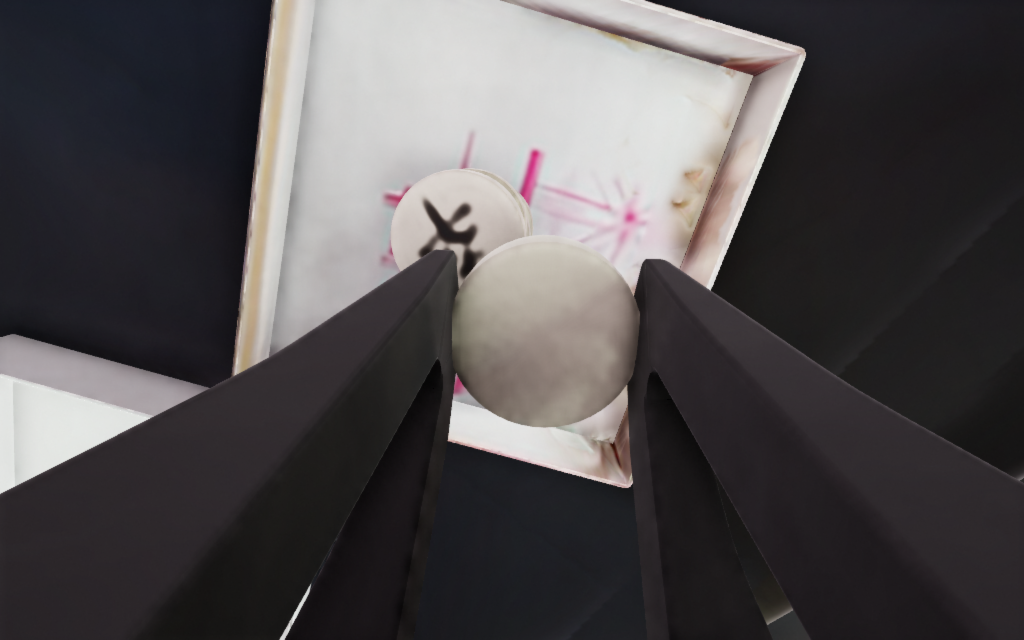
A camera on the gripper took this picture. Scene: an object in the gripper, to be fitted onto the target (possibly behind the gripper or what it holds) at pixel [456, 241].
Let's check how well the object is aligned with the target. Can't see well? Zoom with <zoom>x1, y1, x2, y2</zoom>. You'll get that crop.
<zoom>340, 40, 830, 530</zoom>
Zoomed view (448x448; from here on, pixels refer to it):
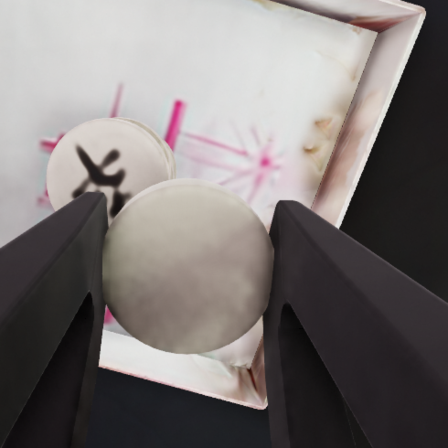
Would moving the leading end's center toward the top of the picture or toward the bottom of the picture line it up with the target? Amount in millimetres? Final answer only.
up, 9.3 mm
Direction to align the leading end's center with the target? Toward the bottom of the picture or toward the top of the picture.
up
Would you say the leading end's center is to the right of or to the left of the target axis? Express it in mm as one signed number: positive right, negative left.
16.6
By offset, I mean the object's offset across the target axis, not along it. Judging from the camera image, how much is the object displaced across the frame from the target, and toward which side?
16.6 mm toward the right
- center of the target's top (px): (106, 184)
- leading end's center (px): (185, 256)
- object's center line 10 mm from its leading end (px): (186, 274)
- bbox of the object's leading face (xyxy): [108, 177, 264, 327]
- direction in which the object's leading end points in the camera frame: [0.06, -0.27, 0.96]
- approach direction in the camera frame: [0.05, -0.28, 0.96]
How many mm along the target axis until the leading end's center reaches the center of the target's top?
Hard to tell when looking along the axis: about 19 to 30 mm. A look from the side would settle it.
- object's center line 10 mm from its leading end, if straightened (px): (186, 275)
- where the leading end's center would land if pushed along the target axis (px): (184, 227)
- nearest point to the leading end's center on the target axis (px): (85, 200)
